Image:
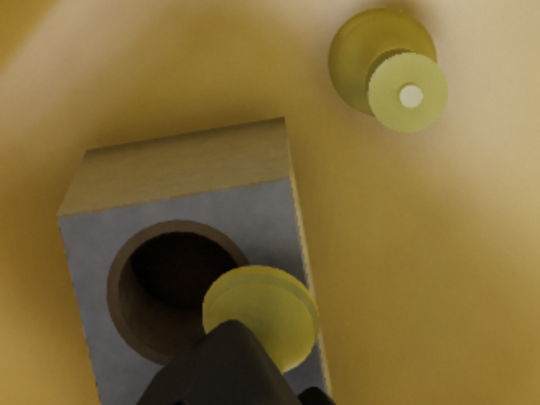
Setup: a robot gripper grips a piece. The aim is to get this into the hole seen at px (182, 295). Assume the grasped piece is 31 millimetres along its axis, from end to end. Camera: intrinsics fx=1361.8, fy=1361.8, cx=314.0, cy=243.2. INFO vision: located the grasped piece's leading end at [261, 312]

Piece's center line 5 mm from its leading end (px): [258, 337]
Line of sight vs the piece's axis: 40.8°
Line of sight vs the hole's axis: 20.8°
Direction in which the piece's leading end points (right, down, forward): [0.06, -0.61, 0.79]
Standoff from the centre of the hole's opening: 7.6 mm
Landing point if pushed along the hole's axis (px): [261, 293]
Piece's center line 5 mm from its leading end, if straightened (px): [261, 326]

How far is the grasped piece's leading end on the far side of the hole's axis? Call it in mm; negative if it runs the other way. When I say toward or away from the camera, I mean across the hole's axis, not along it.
-1.1

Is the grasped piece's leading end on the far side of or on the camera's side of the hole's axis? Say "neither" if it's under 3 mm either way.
neither

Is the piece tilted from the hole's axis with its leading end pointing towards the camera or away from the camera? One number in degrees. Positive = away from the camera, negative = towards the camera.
-19.5

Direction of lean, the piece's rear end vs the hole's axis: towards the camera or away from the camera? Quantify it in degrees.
Away, 19.5°
